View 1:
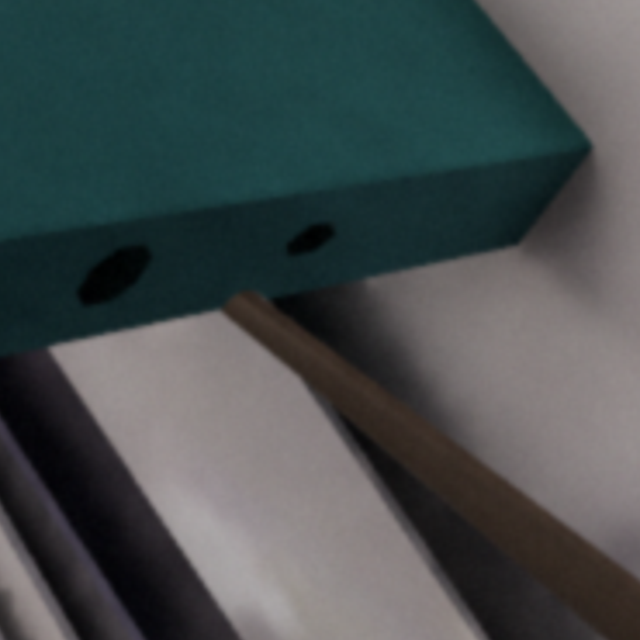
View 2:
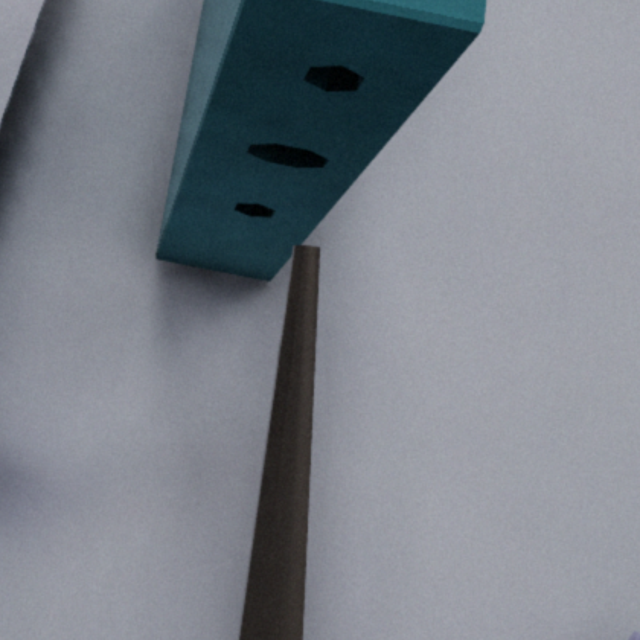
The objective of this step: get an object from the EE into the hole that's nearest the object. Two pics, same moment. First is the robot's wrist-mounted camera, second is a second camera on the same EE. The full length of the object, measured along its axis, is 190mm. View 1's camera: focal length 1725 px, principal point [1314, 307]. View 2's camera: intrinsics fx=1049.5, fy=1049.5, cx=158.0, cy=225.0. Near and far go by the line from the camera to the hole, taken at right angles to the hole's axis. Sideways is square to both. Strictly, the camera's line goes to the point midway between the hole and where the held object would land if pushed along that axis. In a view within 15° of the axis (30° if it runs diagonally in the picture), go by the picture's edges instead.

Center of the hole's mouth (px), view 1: [114, 275]
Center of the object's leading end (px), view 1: [238, 301]
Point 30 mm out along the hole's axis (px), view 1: [359, 589]
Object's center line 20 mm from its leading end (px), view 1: [450, 472]
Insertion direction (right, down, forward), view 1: [-0.65, -0.76, 0.08]
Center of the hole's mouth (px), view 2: [287, 156]
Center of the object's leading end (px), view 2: [306, 246]
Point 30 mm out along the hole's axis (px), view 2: [232, 509]
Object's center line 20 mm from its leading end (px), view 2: [285, 474]
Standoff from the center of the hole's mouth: 6.5 mm
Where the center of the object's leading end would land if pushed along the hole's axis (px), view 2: [316, 178]
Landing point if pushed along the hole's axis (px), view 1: [186, 235]
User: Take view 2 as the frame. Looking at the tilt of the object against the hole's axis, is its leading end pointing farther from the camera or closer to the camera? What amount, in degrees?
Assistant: 12° closer
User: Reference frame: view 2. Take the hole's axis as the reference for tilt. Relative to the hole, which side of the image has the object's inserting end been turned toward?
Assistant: Left
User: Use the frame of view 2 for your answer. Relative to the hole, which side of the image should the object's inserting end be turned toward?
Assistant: Right
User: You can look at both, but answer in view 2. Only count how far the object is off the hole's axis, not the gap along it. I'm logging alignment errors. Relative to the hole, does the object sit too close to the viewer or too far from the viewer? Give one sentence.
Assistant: It sits too far from the viewer.
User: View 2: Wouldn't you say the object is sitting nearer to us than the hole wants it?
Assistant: No
